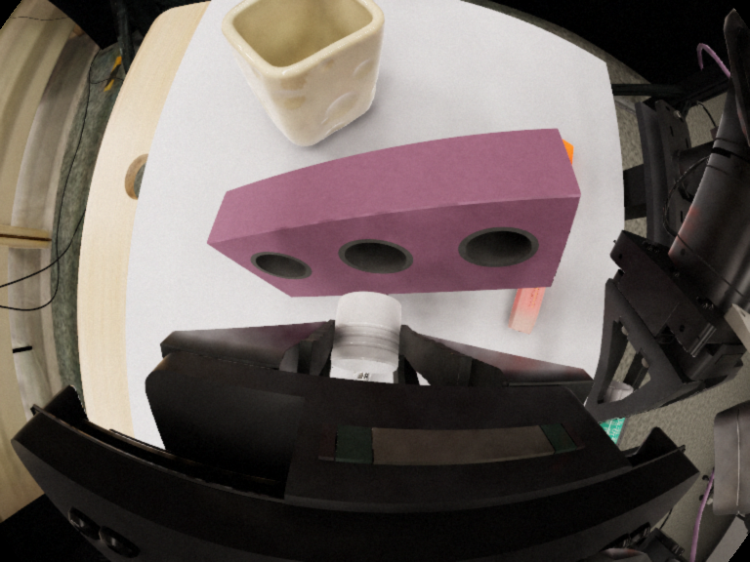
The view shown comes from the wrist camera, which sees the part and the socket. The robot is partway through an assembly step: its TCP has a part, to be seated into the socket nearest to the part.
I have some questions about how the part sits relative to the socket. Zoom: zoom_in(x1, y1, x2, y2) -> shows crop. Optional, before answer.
zoom_in(250, 180, 460, 390)
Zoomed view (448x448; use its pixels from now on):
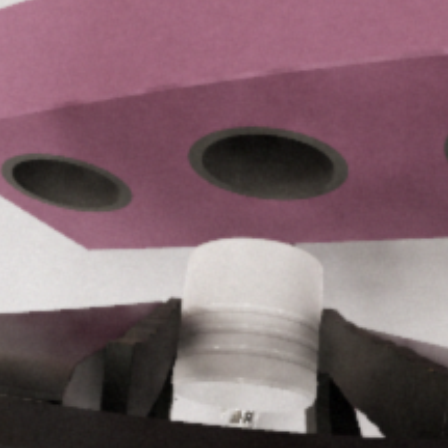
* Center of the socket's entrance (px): [267, 167]
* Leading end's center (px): [255, 266]
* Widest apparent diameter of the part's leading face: 134 px
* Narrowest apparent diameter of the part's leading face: 52 px
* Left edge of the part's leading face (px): [189, 259]
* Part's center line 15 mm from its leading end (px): [248, 343]
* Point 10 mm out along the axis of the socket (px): [262, 213]
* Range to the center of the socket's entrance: 13.1 cm
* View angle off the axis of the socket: 63.7°
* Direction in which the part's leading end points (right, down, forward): [0.08, -0.88, 0.46]
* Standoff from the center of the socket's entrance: 20.5 mm
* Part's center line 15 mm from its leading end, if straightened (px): [246, 344]
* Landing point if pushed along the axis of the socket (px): [267, 168]
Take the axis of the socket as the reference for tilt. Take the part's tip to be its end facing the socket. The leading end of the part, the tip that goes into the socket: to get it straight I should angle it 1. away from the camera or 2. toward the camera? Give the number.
2
